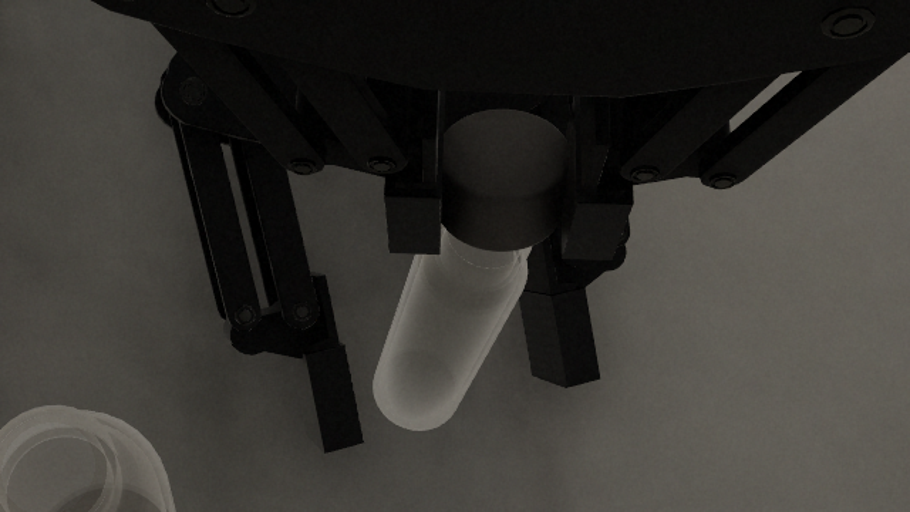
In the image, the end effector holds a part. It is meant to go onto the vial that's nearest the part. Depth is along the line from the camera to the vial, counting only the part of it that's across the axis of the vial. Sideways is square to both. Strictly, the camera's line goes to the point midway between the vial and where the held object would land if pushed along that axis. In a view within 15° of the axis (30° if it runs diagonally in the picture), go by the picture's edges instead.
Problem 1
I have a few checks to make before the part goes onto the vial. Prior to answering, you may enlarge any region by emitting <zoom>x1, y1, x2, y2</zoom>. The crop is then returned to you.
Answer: <zoom>390, 100, 630, 340</zoom>
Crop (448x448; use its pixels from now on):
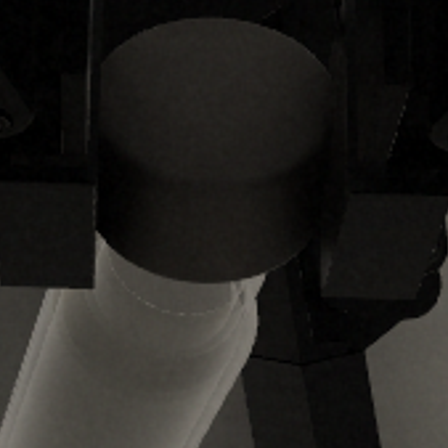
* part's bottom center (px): [205, 199]
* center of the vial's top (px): [185, 237]
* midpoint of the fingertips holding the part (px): [206, 196]
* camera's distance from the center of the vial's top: 18.2 cm
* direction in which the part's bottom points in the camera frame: [-0.02, 0.66, 0.75]
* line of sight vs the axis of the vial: 31.5°
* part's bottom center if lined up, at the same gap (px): [211, 180]
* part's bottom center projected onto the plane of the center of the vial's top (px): [179, 255]

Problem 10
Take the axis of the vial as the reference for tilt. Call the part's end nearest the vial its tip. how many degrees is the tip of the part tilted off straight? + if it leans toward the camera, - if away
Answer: +9.3°

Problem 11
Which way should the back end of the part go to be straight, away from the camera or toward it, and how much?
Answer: Toward the camera, 9.3 degrees.

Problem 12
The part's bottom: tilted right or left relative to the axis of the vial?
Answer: right

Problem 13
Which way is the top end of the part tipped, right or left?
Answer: It's tipped left.

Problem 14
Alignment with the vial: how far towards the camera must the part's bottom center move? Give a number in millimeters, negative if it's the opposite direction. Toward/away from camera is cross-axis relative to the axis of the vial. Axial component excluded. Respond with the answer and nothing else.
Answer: -2.0

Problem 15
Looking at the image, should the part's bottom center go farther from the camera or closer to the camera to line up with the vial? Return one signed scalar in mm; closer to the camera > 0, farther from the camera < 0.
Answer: -2.0
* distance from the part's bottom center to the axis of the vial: 2.0 mm
